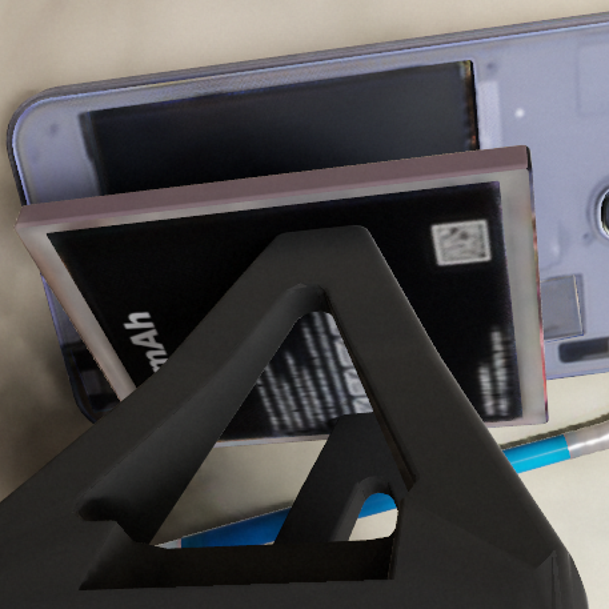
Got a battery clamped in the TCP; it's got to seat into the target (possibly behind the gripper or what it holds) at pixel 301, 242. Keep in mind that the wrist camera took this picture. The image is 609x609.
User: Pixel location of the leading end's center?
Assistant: (309, 313)
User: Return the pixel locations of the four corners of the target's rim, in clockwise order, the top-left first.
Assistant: (81, 110), (474, 57), (497, 359), (150, 404)
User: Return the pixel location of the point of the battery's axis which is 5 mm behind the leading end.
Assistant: (307, 335)
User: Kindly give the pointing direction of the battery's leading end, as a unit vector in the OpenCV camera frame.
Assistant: [0.04, -0.77, 0.63]
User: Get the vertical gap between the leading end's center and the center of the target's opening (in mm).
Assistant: 43.1 mm
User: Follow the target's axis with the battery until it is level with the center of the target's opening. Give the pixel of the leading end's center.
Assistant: (310, 243)
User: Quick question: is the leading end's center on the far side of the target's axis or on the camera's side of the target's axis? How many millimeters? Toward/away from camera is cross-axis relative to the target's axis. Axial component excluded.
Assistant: far side, 0.1 mm
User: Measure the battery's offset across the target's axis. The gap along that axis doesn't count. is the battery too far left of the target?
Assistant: no
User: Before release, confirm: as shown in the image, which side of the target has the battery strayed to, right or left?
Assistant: Right
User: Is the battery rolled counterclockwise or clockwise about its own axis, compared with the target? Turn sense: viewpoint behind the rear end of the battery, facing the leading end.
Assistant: counterclockwise
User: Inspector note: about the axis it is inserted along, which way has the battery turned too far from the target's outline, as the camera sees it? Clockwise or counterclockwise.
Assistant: counterclockwise
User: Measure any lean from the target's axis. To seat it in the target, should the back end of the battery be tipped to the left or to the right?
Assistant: right
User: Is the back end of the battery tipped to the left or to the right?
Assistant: left
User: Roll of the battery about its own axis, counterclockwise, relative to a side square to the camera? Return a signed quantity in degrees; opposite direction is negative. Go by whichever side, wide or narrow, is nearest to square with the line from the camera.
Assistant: 17
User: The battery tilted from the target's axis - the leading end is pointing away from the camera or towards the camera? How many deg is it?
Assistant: towards, 27°
